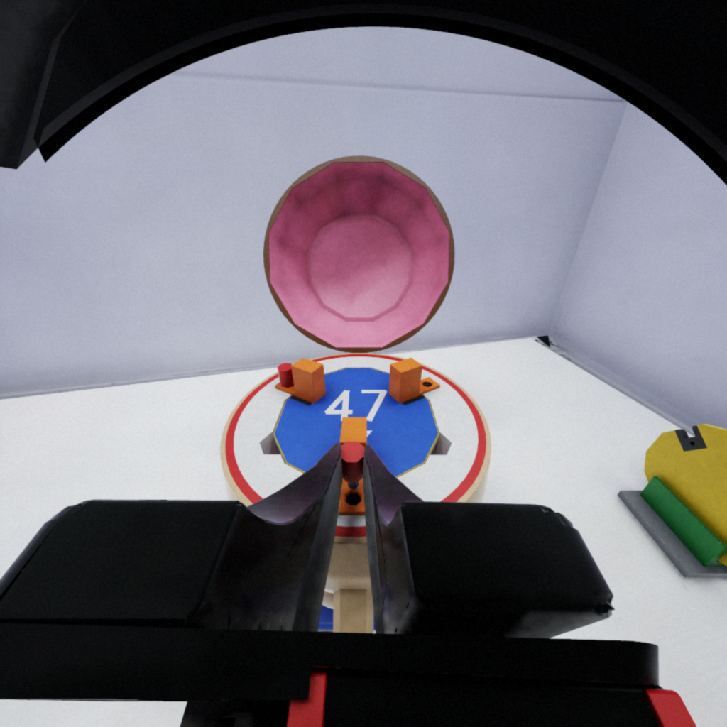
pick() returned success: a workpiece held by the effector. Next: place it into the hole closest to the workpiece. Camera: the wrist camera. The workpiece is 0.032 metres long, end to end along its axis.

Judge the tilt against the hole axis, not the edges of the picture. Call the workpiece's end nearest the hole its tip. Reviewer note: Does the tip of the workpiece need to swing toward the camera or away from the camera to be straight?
The tip needs to swing 6° toward the camera.
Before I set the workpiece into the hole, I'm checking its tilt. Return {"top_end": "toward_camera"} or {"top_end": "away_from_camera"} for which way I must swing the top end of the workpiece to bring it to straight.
{"top_end": "away_from_camera"}
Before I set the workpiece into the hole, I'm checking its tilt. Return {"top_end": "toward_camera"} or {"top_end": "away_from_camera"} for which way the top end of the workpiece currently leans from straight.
{"top_end": "toward_camera"}
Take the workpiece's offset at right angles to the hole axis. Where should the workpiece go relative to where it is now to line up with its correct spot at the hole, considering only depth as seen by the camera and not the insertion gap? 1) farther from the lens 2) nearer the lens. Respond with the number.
2
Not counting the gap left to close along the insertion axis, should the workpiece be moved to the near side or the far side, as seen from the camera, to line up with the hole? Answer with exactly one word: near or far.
near
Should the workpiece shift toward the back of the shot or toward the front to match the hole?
Toward the front
